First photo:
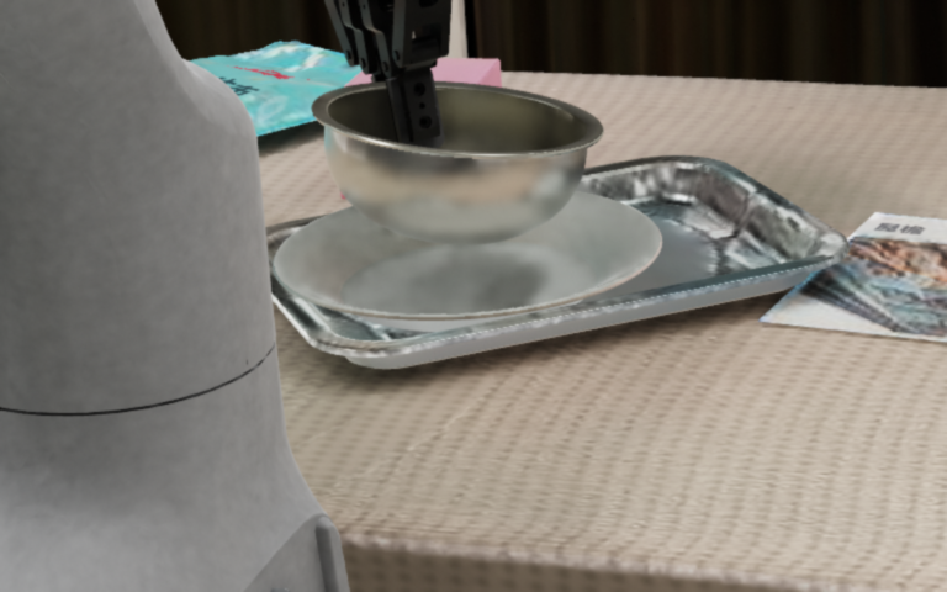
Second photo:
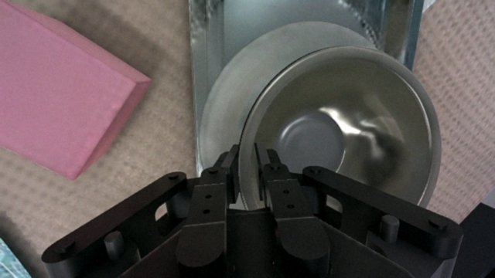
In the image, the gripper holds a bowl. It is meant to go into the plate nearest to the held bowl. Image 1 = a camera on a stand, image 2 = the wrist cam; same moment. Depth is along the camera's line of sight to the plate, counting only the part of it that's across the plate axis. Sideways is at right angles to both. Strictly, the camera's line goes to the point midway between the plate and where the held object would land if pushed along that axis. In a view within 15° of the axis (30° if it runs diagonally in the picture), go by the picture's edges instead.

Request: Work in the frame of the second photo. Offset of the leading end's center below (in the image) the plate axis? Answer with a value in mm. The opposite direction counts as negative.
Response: 8
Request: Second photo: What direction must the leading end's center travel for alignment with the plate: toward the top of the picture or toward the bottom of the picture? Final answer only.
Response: up
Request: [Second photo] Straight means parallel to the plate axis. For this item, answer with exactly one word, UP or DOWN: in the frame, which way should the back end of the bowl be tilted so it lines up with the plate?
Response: DOWN
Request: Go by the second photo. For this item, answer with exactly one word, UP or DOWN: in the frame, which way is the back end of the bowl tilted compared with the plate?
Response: UP
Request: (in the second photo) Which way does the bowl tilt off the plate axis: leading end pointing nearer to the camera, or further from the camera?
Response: further
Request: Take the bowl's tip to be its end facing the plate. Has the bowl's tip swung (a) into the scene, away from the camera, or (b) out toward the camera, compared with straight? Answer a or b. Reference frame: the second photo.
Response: a
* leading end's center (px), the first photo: [448, 225]
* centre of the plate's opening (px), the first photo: [465, 246]
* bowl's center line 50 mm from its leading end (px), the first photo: [457, 122]
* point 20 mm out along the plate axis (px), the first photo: [462, 206]
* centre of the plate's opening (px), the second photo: [309, 138]
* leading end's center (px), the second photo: [309, 149]
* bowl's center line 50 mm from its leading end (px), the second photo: [346, 161]
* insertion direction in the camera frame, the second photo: [-0.20, -0.26, 0.94]
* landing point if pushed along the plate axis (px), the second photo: [303, 145]
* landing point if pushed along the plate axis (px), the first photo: [450, 246]
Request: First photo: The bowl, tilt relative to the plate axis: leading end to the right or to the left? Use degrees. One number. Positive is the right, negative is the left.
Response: -9
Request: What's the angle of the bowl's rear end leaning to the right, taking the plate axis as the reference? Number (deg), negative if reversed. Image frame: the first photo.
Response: 9
